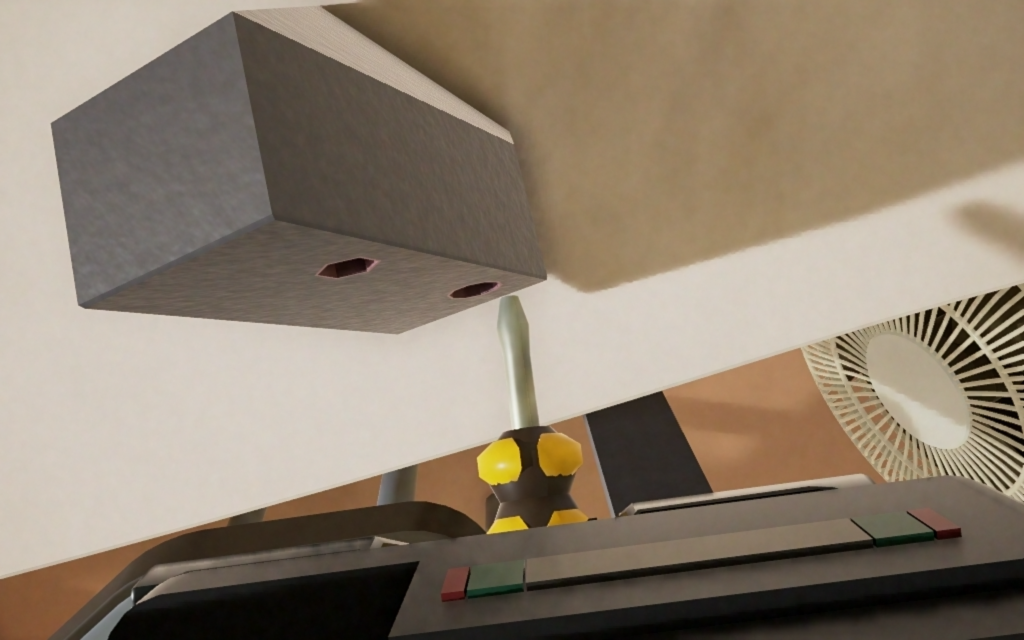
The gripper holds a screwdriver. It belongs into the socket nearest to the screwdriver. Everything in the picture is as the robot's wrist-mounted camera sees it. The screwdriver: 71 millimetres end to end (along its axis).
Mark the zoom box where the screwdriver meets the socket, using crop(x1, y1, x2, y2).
crop(330, 170, 650, 490)
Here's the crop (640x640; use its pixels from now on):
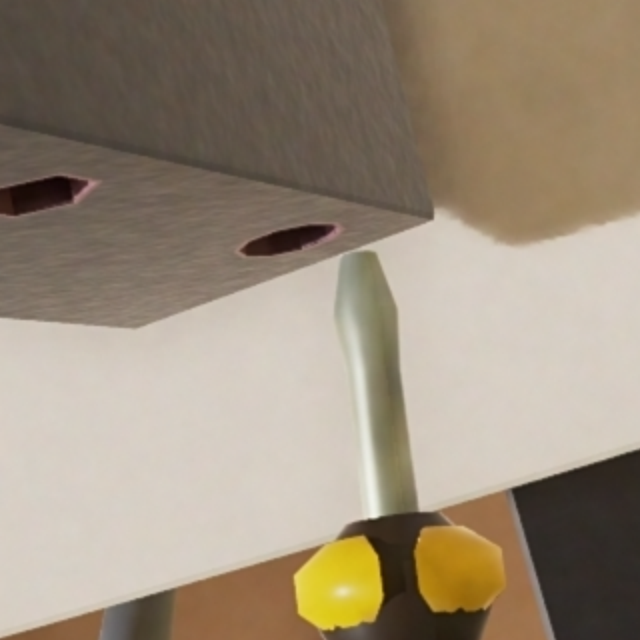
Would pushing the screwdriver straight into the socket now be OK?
Not yet. Tilt the screwdriver's tail end 6 degrees right, pivoting on its leading end. Move the screwdriver 5.3 mm left and 5.0 mm away from the camera. Then push it straight in.
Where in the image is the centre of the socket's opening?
[289, 240]
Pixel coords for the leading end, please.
[358, 255]
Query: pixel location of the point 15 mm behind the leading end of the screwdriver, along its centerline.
[382, 432]
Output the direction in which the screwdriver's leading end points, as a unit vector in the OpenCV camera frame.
[-0.13, -0.97, 0.22]
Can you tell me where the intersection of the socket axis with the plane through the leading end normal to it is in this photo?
[299, 282]
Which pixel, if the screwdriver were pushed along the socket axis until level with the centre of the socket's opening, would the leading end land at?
[347, 212]
